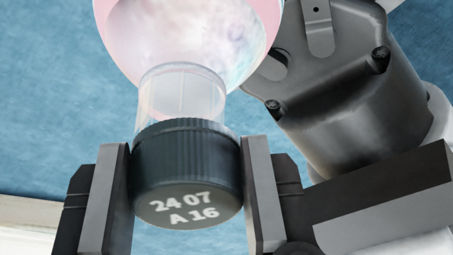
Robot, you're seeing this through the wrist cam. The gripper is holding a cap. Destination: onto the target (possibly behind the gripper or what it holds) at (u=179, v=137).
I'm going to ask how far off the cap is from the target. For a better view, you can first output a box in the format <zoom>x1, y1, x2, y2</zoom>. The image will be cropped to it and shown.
<zoom>110, 80, 270, 240</zoom>
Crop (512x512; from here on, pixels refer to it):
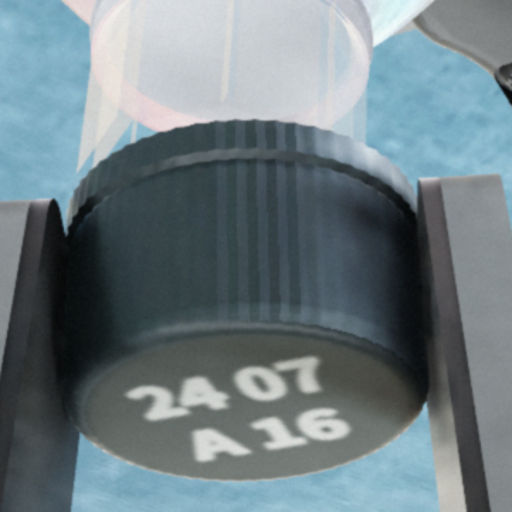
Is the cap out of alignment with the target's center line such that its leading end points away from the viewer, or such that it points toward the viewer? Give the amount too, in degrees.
toward, 1 deg
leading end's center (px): (244, 221)
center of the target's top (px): (222, 184)
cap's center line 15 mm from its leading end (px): (247, 372)
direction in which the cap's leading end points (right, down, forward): [-0.06, -0.82, 0.57]
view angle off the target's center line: 55 deg
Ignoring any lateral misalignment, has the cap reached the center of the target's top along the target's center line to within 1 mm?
no
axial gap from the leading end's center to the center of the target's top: 4.1 mm
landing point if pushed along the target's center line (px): (246, 183)
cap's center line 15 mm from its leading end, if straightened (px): (236, 370)
